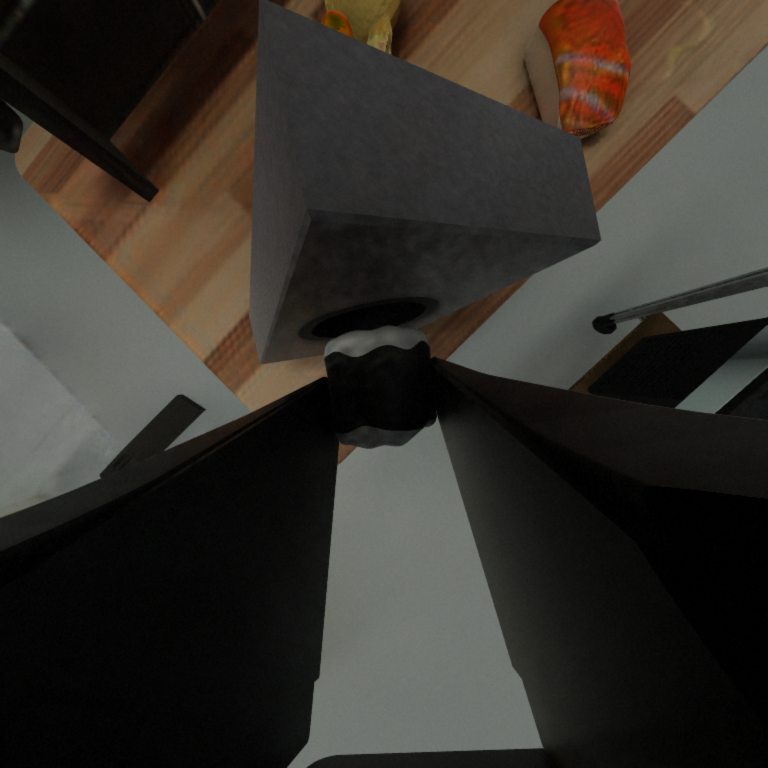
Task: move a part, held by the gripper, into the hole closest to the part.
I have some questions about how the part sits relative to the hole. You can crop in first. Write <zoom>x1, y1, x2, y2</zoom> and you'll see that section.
<zoom>260, 240, 520, 500</zoom>
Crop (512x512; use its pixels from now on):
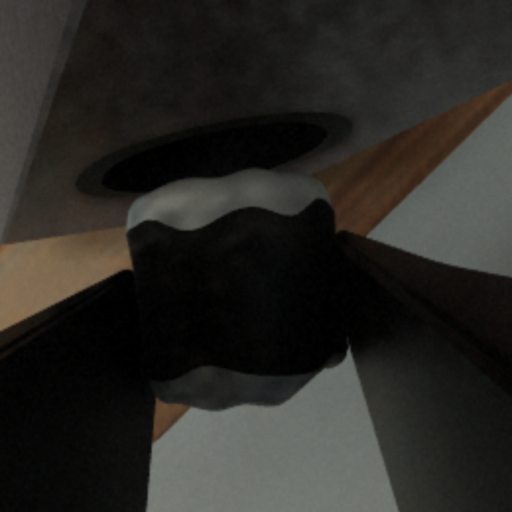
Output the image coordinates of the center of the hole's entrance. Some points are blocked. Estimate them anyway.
[215, 162]
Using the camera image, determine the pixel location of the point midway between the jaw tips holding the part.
[231, 271]
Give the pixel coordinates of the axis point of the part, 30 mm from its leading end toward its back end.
[246, 372]
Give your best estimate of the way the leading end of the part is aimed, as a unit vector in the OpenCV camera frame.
[-0.12, -0.99, 0.08]
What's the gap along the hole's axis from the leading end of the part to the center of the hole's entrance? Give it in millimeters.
5 mm
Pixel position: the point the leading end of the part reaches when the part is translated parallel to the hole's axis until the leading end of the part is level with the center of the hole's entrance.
[218, 160]
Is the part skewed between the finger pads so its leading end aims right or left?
Right
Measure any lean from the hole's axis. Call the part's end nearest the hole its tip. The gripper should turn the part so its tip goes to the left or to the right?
So the tip goes to the left.
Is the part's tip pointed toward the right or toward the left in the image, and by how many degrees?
Toward the right, 6°
